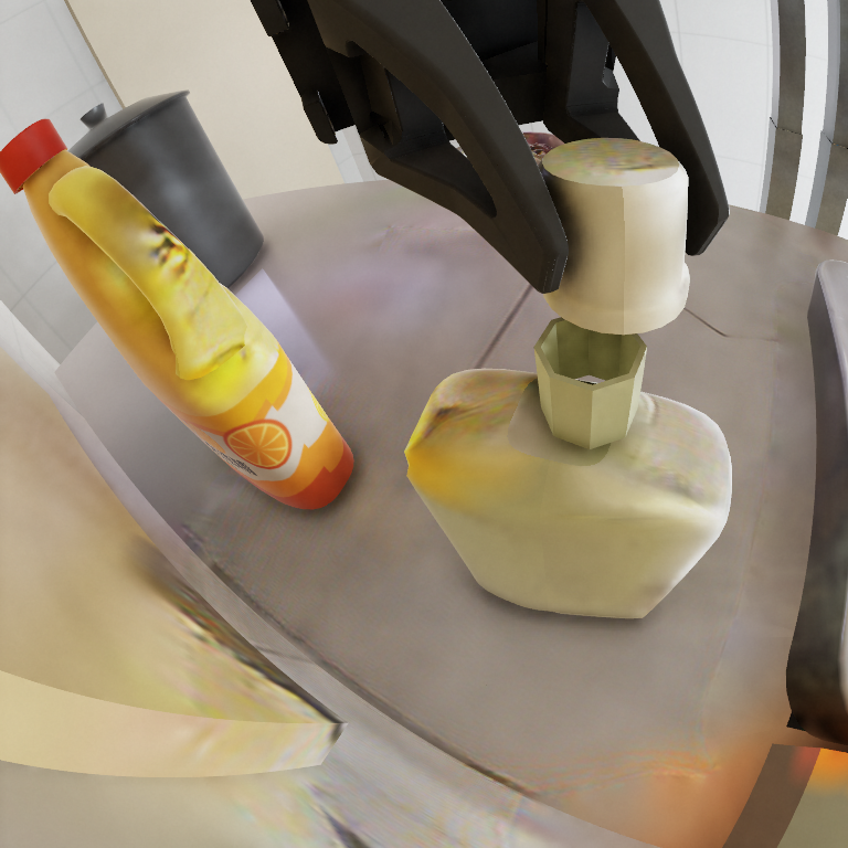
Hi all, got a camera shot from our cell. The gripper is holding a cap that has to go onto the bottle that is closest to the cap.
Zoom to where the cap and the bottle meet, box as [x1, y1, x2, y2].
[490, 120, 830, 460]
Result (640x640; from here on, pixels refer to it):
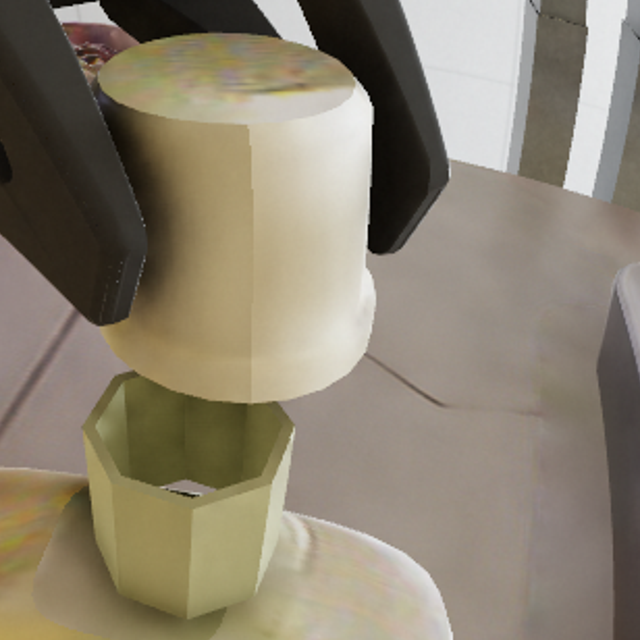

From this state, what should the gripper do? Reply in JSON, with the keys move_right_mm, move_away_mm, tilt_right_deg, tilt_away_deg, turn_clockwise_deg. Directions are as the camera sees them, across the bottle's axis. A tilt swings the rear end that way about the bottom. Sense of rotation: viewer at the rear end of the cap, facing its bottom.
{"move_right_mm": -4.9, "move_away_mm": -5.6, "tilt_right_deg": 0, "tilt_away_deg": 1, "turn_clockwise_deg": 0}
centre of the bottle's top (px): [188, 425]
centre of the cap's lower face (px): [234, 306]
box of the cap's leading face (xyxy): [96, 232, 371, 403]
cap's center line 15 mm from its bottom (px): [232, 182]
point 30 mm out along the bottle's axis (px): [180, 186]
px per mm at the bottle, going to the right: 8.7
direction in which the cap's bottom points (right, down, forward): [0.29, 0.57, 0.77]
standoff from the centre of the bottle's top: 12.7 mm
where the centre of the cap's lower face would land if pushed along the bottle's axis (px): [231, 394]
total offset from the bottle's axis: 7.4 mm
